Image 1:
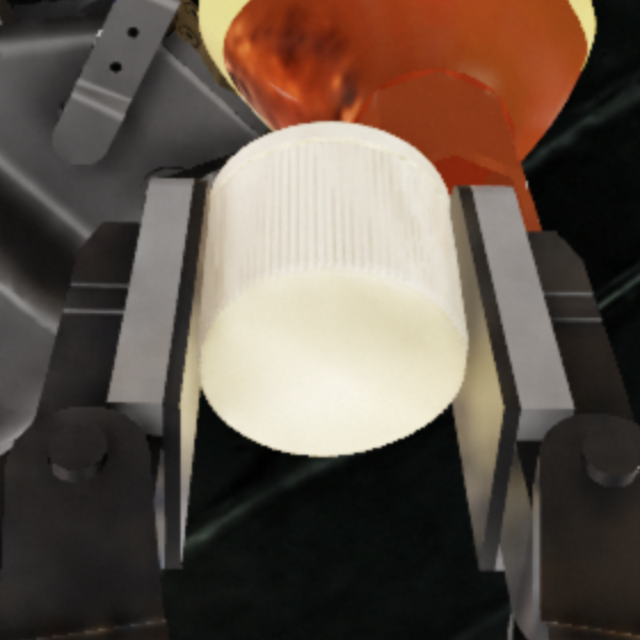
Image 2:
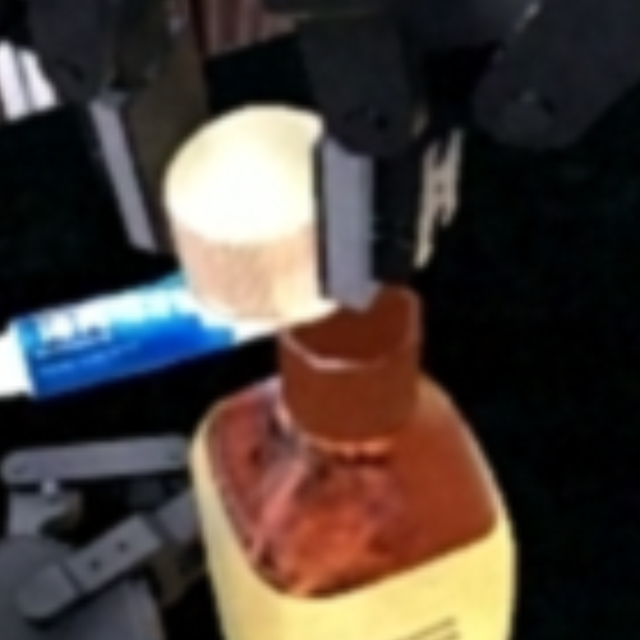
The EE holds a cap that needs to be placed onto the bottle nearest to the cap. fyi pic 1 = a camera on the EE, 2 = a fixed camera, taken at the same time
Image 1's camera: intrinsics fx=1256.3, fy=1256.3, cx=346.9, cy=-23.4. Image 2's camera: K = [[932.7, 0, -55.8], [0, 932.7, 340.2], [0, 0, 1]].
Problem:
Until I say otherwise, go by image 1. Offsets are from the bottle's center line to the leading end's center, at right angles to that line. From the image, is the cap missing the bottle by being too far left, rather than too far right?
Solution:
Yes

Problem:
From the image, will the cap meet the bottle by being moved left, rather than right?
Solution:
No

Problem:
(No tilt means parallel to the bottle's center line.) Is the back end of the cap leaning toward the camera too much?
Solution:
No

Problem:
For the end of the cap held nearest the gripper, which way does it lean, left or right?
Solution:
left

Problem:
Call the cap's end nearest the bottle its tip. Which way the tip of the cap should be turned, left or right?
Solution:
It should be turned to the left.

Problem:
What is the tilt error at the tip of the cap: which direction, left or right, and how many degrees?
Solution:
Right, 2°

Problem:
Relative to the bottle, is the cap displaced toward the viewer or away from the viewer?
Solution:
Toward the viewer

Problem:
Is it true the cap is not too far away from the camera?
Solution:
Yes
